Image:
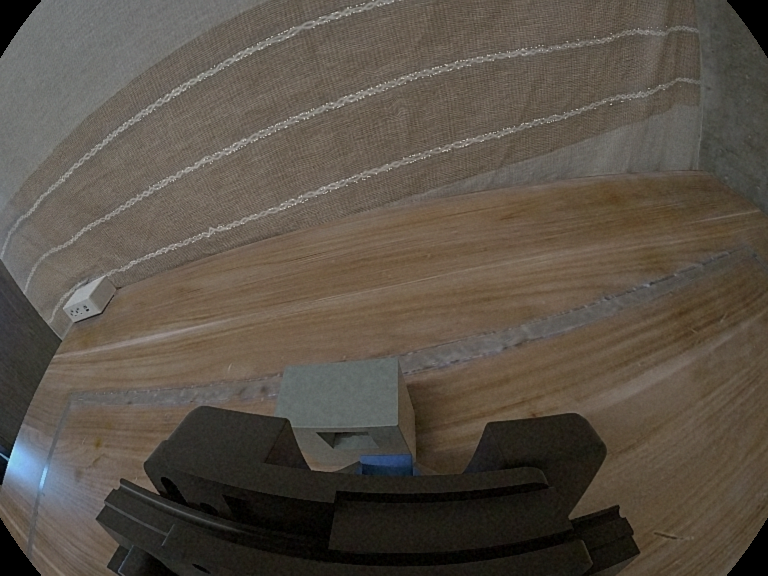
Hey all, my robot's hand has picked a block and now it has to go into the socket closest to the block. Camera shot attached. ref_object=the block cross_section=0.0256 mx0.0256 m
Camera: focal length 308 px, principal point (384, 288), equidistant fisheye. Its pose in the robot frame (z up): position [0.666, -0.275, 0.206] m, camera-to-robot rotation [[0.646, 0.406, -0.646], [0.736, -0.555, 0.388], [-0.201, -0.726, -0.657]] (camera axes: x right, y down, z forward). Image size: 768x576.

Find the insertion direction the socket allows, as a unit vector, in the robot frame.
[-0.74, 0.68, 0.00]
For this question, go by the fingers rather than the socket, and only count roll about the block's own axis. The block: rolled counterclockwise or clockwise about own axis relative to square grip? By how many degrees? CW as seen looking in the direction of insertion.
10° counterclockwise
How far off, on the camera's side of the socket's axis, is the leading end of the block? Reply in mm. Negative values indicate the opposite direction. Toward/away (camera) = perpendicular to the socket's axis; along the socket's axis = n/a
-2.3
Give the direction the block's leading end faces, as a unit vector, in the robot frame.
[-0.73, 0.68, 0.03]
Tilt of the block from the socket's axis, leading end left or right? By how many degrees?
0°
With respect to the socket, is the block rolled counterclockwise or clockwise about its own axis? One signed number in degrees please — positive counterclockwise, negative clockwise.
-1
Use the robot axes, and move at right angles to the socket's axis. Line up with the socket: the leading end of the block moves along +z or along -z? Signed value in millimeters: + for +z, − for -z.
7.8
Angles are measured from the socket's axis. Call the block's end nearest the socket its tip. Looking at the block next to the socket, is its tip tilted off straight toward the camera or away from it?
Its tip is tilted off toward the camera.
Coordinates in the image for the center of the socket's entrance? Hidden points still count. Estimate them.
(348, 441)
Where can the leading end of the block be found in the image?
(389, 460)
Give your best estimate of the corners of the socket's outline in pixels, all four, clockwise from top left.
(315, 432), (367, 431), (379, 448), (333, 448)
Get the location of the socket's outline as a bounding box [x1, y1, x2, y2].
[315, 431, 379, 448]
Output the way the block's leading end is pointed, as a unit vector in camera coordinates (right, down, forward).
[0.03, -0.70, 0.72]
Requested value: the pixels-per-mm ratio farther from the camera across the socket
0.6
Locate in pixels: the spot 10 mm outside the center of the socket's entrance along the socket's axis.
(347, 458)
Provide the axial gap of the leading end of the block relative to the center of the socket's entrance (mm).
9.3
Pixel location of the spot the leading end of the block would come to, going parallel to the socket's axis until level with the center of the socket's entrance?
(390, 444)
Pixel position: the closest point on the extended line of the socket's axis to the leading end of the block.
(347, 457)
